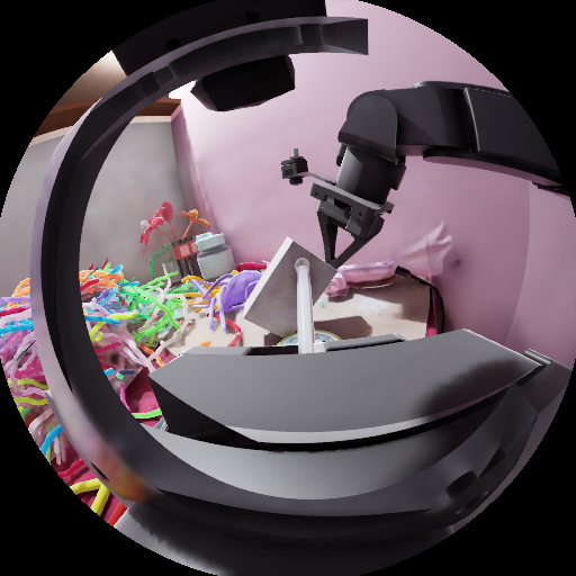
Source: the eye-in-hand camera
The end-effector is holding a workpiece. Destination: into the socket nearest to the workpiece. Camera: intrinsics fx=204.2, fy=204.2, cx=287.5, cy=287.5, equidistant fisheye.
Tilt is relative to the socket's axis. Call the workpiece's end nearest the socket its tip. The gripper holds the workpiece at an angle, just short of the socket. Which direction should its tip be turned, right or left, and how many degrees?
Left, 9 degrees
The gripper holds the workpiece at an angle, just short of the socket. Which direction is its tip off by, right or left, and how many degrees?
Right, 9 degrees
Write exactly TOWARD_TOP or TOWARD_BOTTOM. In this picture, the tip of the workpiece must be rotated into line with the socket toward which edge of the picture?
TOWARD_BOTTOM
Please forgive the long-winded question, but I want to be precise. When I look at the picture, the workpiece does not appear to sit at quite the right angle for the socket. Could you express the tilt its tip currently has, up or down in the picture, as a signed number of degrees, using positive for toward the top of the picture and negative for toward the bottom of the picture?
+25°
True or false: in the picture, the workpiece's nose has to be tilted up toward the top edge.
False
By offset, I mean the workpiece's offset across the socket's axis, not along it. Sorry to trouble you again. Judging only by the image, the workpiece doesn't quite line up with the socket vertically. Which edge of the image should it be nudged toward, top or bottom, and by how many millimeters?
Top, 4 mm
